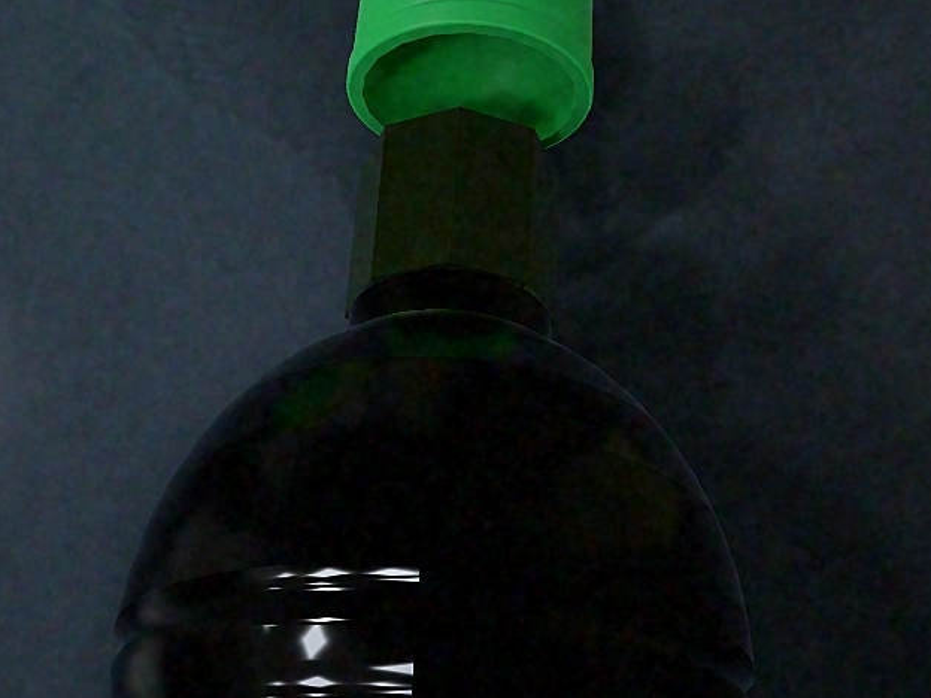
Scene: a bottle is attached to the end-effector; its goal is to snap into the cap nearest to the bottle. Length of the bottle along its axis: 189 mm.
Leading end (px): (459, 173)
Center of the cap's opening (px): (467, 98)
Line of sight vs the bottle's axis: 53°
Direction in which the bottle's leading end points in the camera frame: [0.08, -0.91, 0.40]
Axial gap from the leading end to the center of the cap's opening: 0.0077 m
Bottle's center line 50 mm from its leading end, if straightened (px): (427, 562)
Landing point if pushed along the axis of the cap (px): (463, 119)
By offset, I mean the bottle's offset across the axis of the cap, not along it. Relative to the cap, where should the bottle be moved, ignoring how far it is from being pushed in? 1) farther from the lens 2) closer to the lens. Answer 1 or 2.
2
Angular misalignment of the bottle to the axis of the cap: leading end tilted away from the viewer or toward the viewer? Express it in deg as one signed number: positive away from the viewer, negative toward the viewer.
+7
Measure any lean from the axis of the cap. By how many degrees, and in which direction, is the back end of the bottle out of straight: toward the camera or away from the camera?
7°, toward the camera
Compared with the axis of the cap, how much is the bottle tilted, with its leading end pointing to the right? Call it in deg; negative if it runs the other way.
-1
